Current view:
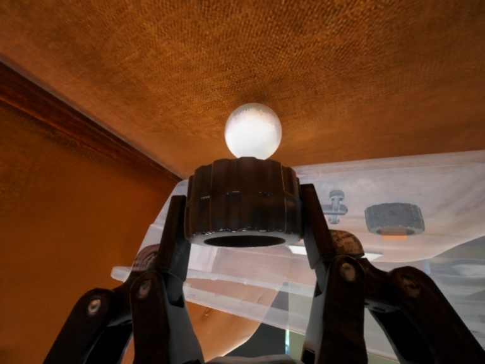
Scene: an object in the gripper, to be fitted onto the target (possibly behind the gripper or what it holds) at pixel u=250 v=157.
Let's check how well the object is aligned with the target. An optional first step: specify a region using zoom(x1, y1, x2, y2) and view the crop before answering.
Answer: zoom(120, 120, 320, 320)
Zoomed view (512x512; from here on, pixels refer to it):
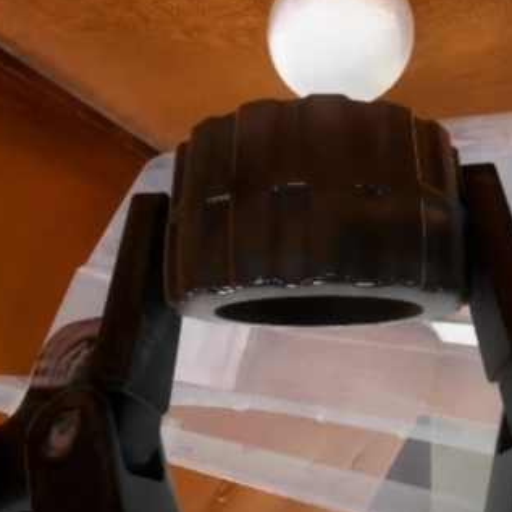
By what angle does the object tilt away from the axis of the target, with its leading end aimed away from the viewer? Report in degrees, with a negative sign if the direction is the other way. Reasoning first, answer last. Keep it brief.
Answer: If it were straight, the object would be seen about 65° from end-on
It's seen about 65° from end-on
Its tail end leans 65 - 65 = 0°
Answer: 0
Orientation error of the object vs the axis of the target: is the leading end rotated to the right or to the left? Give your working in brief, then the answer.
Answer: Leading end at (316, 167)
30 mm back along its center line: (318, 305)
If it were straight, that would be at (302, 304)
The difference has a component of 16.3 px to the right
At about 5.07 px/mm, that's 16.3 / 5.07 = 3.2 mm
Its tail end leans asin(3.2 / 30) = 6° that way, so its leading end points to the left
Answer: left
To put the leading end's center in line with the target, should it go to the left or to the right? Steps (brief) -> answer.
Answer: Leading end at (316, 167), target at (334, 94)
Gap along the axis ≈ 17.8 mm
Pushed straight on, it lands at (323, 100)
Its miss has a component of 10.3 px to the left
Scale that way ≈ 4.19 px/mm
Offset = 10.3 / 4.19 = 2.5 mm
Answer: right
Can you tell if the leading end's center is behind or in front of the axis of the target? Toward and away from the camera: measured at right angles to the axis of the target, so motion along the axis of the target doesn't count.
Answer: behind
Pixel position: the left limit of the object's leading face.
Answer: (179, 166)
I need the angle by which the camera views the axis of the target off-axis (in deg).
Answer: 56°
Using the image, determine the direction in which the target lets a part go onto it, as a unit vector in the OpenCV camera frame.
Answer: [0.10, -0.90, 0.44]
